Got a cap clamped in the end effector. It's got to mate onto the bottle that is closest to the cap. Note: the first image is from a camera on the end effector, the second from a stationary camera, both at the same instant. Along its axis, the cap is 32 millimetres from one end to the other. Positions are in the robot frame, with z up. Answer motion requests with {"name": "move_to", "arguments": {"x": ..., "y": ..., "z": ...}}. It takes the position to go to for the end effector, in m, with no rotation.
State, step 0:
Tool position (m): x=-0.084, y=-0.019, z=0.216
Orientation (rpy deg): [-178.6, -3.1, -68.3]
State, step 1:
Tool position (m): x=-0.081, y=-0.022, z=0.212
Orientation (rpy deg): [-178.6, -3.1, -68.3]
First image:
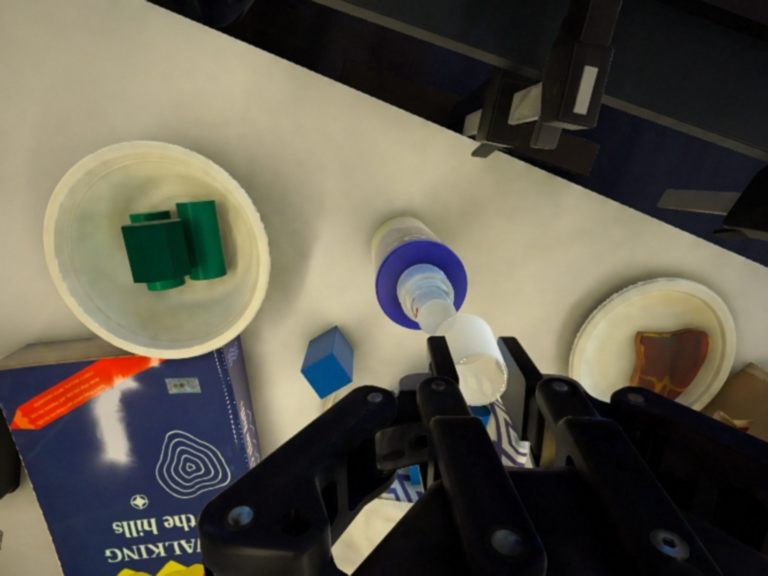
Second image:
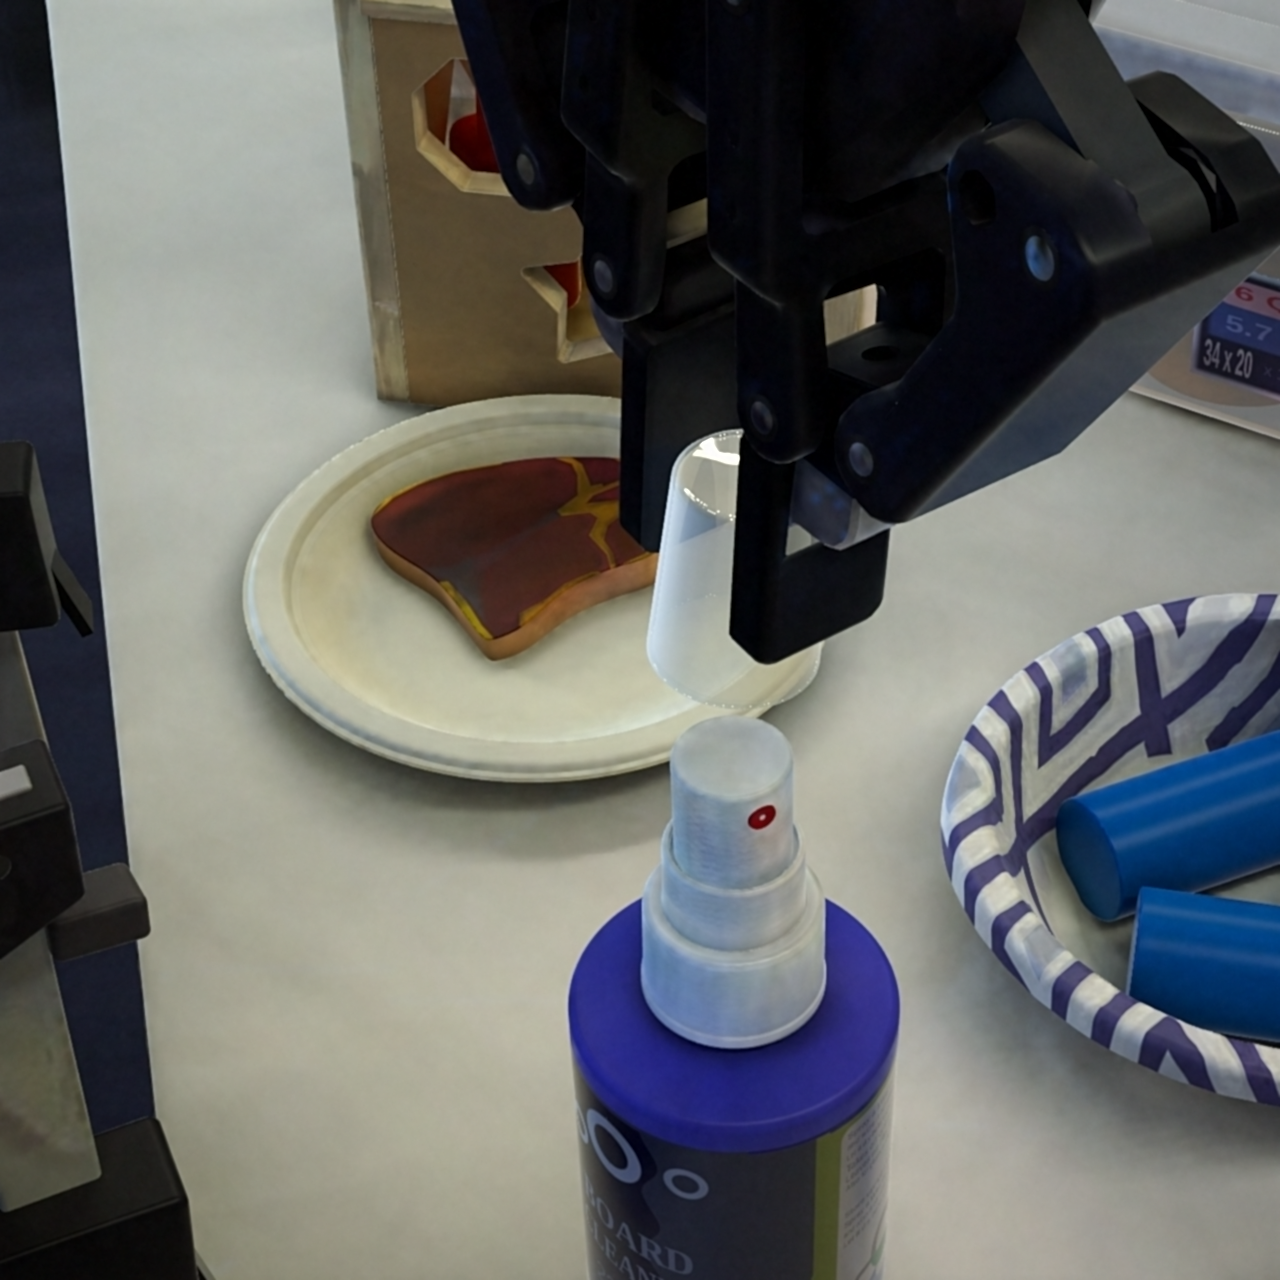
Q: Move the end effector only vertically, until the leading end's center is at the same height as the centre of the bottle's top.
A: {"name": "move_to", "arguments": {"x": -0.081, "y": -0.022, "z": 0.203}}
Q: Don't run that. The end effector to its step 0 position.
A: {"name": "move_to", "arguments": {"x": -0.084, "y": -0.019, "z": 0.216}}
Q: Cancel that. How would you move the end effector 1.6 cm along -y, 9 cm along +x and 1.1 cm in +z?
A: {"name": "move_to", "arguments": {"x": 0.009, "y": -0.038, "z": 0.223}}
